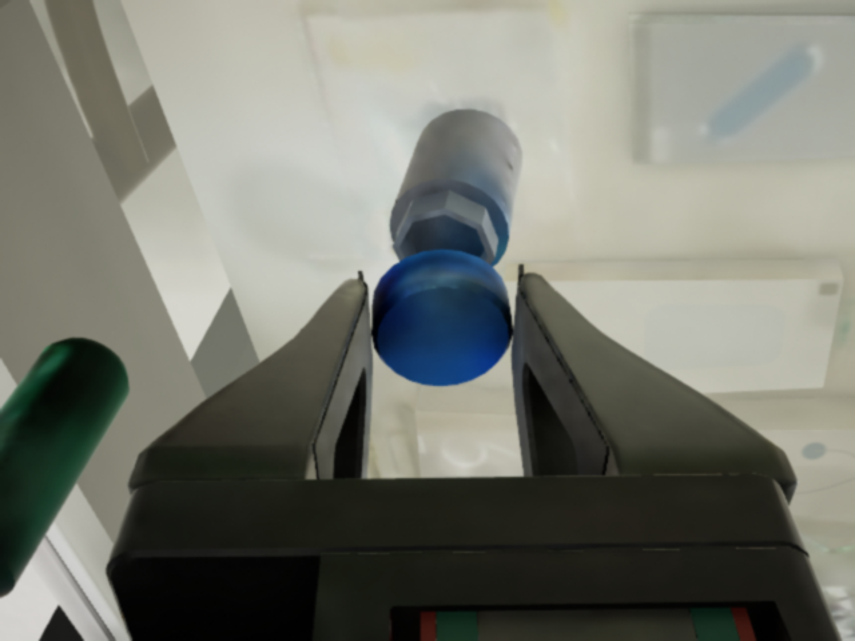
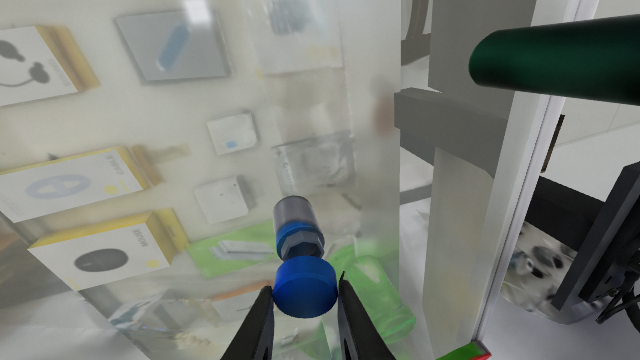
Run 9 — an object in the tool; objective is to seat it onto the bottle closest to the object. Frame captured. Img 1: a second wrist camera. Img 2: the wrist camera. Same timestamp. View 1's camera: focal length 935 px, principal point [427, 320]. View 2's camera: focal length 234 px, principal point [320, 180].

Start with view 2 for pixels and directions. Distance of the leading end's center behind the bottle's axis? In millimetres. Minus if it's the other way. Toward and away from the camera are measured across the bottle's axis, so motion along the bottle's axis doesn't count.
-2.1

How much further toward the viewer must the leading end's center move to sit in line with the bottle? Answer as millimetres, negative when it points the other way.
-2.1

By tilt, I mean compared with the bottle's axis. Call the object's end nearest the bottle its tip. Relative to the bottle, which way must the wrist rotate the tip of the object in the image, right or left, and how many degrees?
Left, 12 degrees

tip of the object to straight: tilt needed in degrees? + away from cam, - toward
-2°

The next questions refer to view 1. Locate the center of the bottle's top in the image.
[443, 252]

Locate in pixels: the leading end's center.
[440, 304]

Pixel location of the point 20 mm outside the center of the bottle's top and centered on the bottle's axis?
[426, 314]

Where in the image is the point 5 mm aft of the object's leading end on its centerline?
[441, 321]

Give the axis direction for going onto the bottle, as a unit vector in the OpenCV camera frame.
[0.17, -0.63, 0.76]

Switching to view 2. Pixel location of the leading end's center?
[305, 278]

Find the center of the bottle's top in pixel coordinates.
[303, 255]

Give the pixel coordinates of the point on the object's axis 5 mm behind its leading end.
[305, 288]

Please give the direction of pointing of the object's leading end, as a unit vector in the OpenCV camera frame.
[-0.04, -0.45, 0.89]

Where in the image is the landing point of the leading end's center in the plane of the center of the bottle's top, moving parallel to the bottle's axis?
[300, 253]

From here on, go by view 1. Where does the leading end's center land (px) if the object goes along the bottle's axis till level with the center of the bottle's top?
[451, 260]
